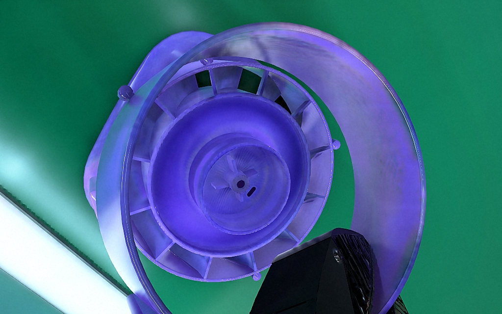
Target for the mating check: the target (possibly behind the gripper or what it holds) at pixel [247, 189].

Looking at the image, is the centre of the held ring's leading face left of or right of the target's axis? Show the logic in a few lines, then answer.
Leading end at (244, 189), target at (247, 189)
Gap along the axis ≈ 19.9 mm
Pushed straight on, it lands at (231, 176)
Its miss has a component of 15.9 px left
Scale that way ≈ 1.88 px/mm
Offset = 15.9 / 1.88 = 8.5 mm
So: Left

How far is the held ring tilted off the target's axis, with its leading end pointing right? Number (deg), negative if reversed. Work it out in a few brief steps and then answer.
Leading end at (244, 189)
30 mm back along its center line: (274, 190)
If it were straight, that would be at (271, 214)
The difference has a component of 4.7 px right
At about 2.39 px/mm, that's 4.7 / 2.39 = 2.0 mm
Its rear end leans asin(2.0 / 30) = 4° that way, so its leading end points left
So: -4

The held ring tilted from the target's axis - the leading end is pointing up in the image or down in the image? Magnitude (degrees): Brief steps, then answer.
Leading end at (244, 189)
30 mm back along its center line: (274, 190)
If it were straight, that would be at (271, 214)
The difference has a component of 22.1 px up in the image
At about 2.41 px/mm, that's 22.1 / 2.41 = 9.2 mm
Its rear end leans asin(9.2 / 30) = 18° that way, so its leading end points down in the image
So: 18° down

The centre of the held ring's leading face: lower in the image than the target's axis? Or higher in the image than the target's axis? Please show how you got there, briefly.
Leading end at (244, 189), target at (247, 189)
Gap along the axis ≈ 19.9 mm
Pushed straight on, it lands at (231, 176)
Its miss has a component of 15.4 px up in the image
Scale that way ≈ 1.87 px/mm
Offset = 15.4 / 1.87 = 8.2 mm
So: Higher

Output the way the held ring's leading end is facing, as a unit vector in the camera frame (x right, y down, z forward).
[-0.40, 0.06, 0.91]

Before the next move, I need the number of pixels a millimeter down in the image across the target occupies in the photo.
1.8

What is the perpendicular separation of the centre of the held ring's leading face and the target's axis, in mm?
11.8
